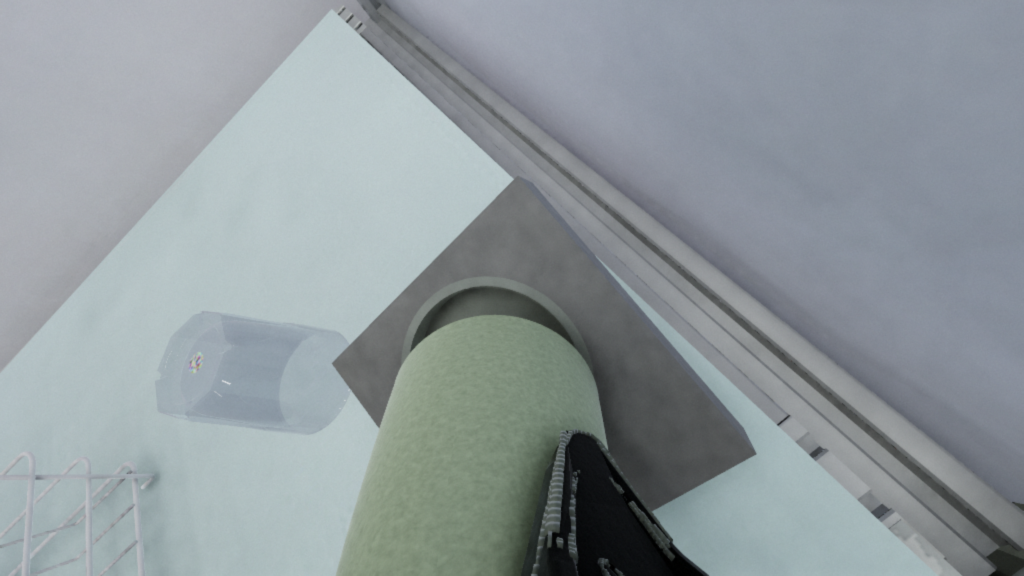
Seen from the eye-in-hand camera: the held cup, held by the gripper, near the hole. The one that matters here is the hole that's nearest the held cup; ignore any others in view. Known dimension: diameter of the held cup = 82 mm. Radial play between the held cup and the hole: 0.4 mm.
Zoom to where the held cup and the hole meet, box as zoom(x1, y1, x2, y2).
zoom(260, 146, 690, 576)
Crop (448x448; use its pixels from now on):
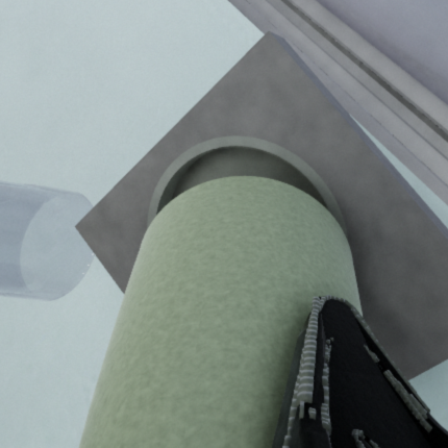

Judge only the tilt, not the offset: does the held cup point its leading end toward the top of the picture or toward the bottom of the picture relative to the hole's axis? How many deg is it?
Up, 9 degrees

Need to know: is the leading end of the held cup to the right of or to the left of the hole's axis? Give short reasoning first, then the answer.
Leading end at (245, 276), hole at (239, 243)
Gap along the axis ≈ 16.3 mm
Pushed straight in, it lands at (259, 260)
Its miss has a component of 19.6 px to the right
Scale that way ≈ 2.24 px/mm
Offset = 19.6 / 2.24 = 8.8 mm
=> Right

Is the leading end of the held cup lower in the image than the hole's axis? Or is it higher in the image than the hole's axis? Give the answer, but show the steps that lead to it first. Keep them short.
Leading end at (245, 276), hole at (239, 243)
Gap along the axis ≈ 16.3 mm
Pushed straight in, it lands at (259, 260)
Its miss has a component of 14.7 px toward the bottom of the picture
Scale that way ≈ 2.28 px/mm
Offset = 14.7 / 2.28 = 6.4 mm
=> Lower
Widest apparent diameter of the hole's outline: 198 px
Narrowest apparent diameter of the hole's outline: 173 px
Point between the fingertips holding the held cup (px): (196, 409)
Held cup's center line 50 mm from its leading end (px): (237, 384)
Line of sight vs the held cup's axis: 34 degrees
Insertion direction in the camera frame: [0.32, -0.12, 0.94]
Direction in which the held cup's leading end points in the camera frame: [0.00, -0.28, 0.96]
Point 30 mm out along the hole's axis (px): (208, 271)
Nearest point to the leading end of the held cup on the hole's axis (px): (224, 257)
